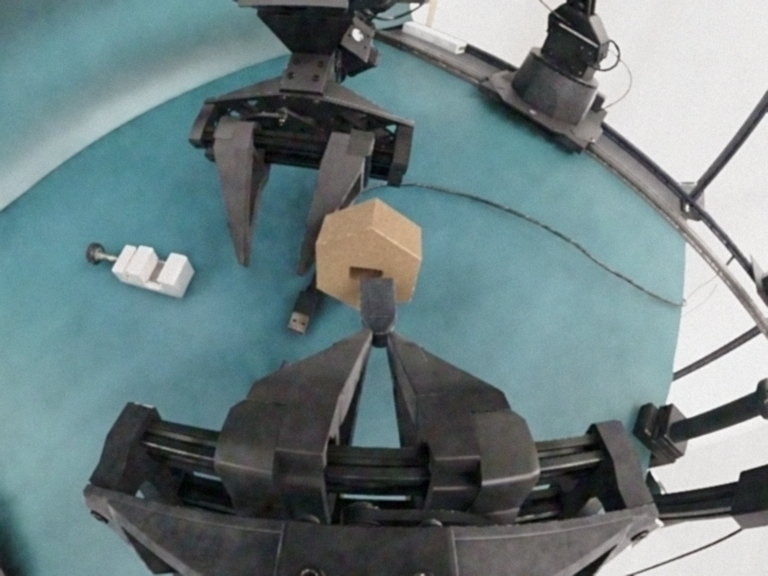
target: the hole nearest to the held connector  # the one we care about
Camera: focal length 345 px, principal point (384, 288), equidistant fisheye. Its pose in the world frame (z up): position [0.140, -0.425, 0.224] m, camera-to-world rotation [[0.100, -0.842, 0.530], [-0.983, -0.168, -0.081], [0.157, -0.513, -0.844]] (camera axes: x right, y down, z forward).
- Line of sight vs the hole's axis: 44°
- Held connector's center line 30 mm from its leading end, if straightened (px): (370, 328)
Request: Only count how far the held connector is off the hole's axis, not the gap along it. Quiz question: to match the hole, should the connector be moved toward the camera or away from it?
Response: Away from it
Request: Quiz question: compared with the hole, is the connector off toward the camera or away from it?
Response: Toward it
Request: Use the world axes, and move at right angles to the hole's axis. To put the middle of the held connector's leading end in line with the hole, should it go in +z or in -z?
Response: -z
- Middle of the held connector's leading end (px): (376, 282)
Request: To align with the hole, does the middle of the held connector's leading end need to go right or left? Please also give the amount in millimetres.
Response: Left, 5.9 mm
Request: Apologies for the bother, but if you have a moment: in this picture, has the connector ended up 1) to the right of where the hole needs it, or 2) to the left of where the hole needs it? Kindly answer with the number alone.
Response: 1
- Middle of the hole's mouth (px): (365, 274)
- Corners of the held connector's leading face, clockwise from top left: (359, 277), (394, 277), (392, 286), (359, 287)
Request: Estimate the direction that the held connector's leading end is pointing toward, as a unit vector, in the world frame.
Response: [0.99, 0.16, -0.02]
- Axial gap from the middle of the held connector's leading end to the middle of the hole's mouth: 10.6 mm
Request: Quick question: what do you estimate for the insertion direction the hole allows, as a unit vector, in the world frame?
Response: [0.98, 0.00, -0.22]
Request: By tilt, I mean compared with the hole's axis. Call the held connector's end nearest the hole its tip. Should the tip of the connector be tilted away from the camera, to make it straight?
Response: Yes
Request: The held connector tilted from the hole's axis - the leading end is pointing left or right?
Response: Left
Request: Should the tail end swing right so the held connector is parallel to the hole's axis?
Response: No
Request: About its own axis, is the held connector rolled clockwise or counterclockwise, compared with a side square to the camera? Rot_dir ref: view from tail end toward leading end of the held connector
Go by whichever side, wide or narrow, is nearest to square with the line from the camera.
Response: Clockwise
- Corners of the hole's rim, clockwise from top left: (349, 265), (383, 270), (381, 283), (348, 279)
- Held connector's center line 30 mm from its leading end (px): (379, 336)
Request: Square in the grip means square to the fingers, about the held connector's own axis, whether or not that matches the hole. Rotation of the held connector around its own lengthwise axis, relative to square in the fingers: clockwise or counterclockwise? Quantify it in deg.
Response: Clockwise, 3°
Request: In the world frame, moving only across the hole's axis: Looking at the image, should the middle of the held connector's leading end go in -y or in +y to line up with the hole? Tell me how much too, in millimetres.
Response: +y, 5.6 mm
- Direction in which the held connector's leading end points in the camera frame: [-0.06, -0.85, 0.53]
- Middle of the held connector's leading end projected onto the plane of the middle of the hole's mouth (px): (377, 268)
